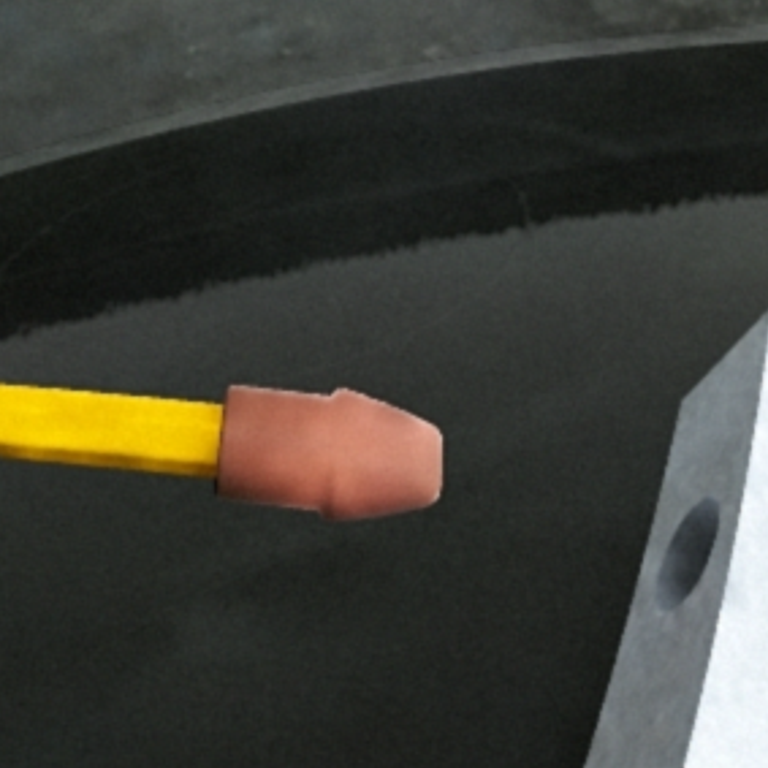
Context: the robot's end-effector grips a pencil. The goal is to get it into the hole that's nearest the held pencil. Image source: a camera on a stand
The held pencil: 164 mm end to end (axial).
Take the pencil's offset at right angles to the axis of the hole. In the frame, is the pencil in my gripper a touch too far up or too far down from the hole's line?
down

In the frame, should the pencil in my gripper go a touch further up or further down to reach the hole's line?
up

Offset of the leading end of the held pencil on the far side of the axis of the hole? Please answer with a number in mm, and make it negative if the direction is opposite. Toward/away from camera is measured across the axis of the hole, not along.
-3.6

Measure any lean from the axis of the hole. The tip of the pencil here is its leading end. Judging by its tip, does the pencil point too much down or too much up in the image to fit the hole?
up
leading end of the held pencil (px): (439, 467)
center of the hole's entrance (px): (686, 554)
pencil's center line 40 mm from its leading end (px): (51, 425)
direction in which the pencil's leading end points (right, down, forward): [0.99, 0.11, 0.02]
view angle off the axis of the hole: 70°
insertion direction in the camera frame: [0.90, 0.44, 0.02]
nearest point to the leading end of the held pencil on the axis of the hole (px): (453, 429)
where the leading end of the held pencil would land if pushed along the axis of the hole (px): (678, 594)
